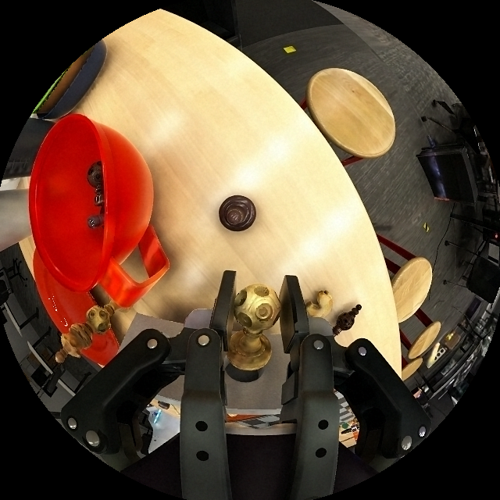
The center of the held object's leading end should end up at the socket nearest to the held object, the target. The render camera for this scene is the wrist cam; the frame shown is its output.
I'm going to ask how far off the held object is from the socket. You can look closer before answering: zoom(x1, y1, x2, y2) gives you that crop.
zoom(170, 270, 320, 420)
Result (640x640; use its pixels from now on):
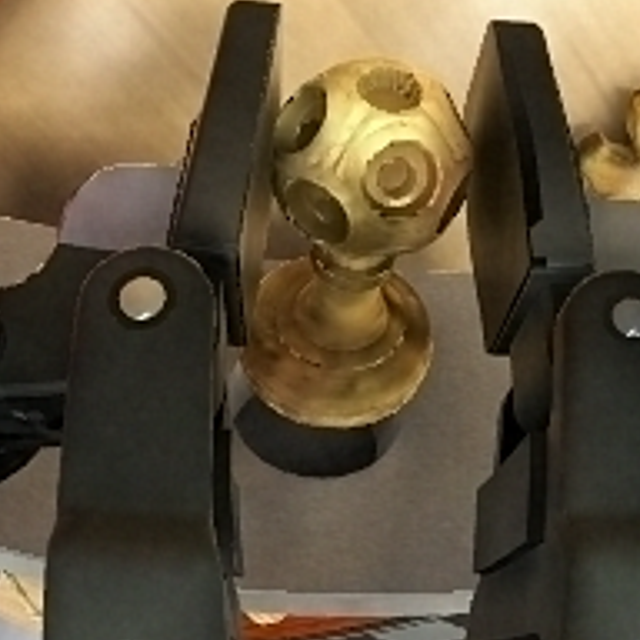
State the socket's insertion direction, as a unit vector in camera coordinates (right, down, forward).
[-0.14, 0.84, 0.52]
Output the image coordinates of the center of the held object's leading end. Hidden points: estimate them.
(332, 351)
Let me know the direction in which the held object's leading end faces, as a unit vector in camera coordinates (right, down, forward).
[-0.12, 0.91, 0.41]
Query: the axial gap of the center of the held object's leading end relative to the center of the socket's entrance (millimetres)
19.6
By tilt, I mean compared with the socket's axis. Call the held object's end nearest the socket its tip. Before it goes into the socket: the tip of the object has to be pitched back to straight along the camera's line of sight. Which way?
Away from the lens
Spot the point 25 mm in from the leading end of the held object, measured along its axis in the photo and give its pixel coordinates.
(353, 261)
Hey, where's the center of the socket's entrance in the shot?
(318, 394)
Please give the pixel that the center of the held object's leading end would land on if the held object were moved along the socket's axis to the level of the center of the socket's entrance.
(319, 392)
